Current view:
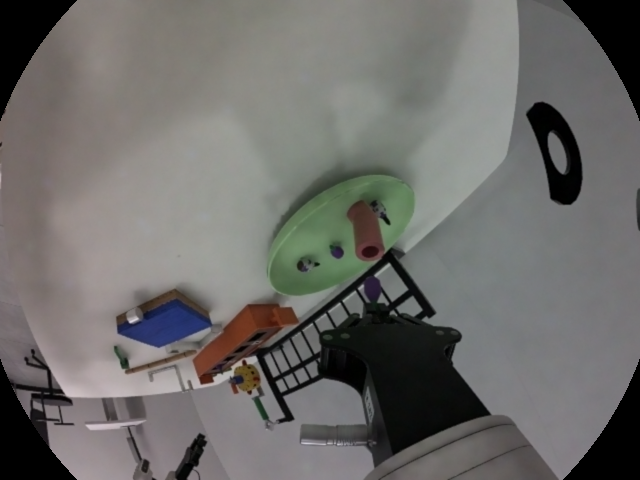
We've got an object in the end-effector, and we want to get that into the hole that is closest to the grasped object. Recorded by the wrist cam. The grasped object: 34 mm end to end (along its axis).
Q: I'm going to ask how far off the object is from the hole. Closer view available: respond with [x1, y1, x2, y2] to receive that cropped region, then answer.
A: [320, 210, 430, 320]
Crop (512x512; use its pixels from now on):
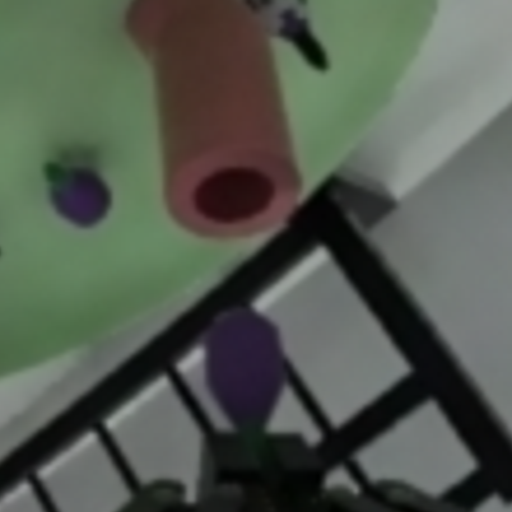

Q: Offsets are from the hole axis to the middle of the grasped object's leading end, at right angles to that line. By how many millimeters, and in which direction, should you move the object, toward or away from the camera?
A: 5 mm toward the camera

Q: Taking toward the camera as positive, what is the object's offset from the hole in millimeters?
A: -5 mm

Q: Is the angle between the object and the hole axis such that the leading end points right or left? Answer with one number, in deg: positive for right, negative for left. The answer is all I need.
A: 1
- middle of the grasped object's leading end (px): (240, 324)
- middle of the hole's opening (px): (233, 195)
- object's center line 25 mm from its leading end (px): (252, 437)
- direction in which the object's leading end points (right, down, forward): [0.04, -0.71, 0.70]
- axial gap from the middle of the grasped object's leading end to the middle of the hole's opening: 28 mm
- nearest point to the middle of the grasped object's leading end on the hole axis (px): (249, 306)
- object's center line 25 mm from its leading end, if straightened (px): (253, 437)
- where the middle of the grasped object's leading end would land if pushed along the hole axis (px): (225, 214)
